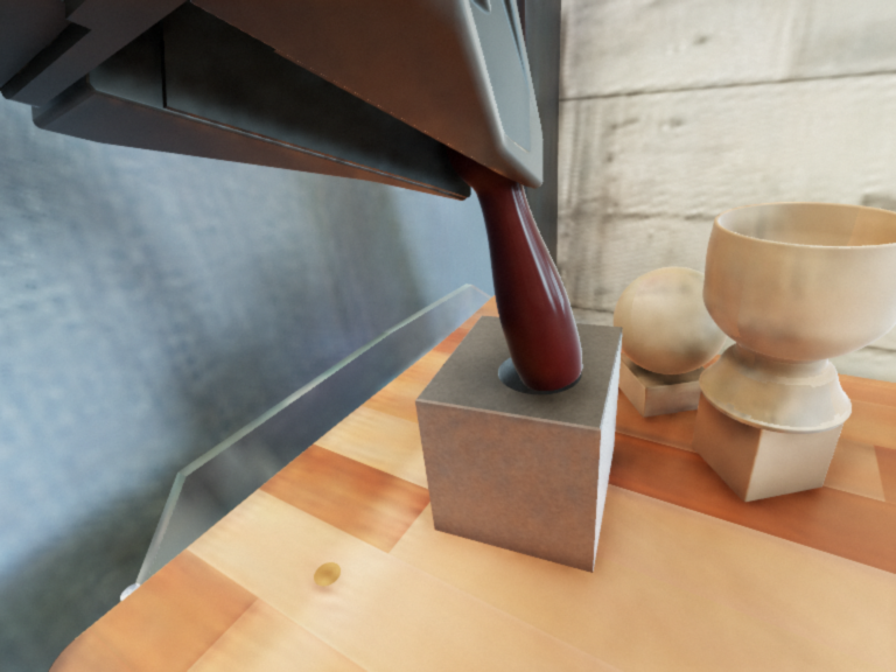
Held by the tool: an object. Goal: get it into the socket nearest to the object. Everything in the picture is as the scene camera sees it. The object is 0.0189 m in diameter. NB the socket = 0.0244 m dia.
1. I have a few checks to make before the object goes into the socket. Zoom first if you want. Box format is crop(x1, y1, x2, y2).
crop(370, 90, 770, 490)
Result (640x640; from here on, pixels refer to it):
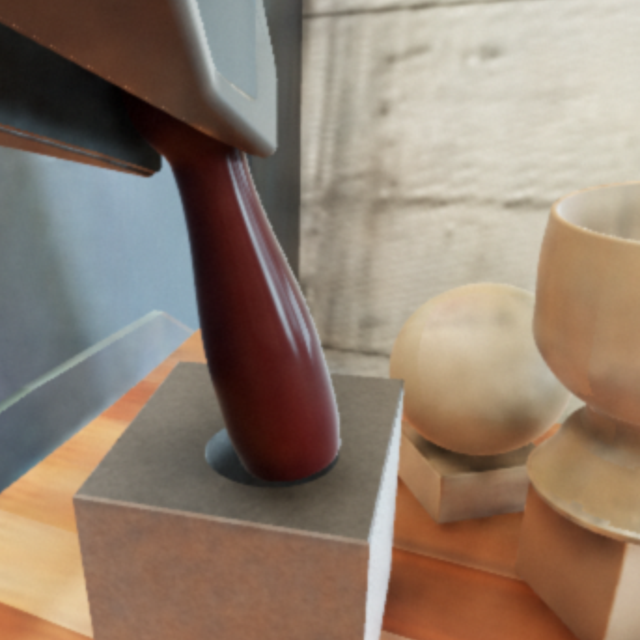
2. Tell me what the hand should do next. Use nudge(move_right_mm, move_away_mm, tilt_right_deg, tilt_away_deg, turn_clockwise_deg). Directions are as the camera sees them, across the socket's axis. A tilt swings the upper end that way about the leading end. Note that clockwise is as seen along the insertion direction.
nudge(-3.6, 7.2, 13, 2, 0)
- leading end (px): [291, 454]
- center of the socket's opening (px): [271, 450]
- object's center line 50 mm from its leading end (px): [212, 177]
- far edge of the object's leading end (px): [290, 428]
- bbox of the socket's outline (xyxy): [205, 418, 338, 487]
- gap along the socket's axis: 3.6 mm
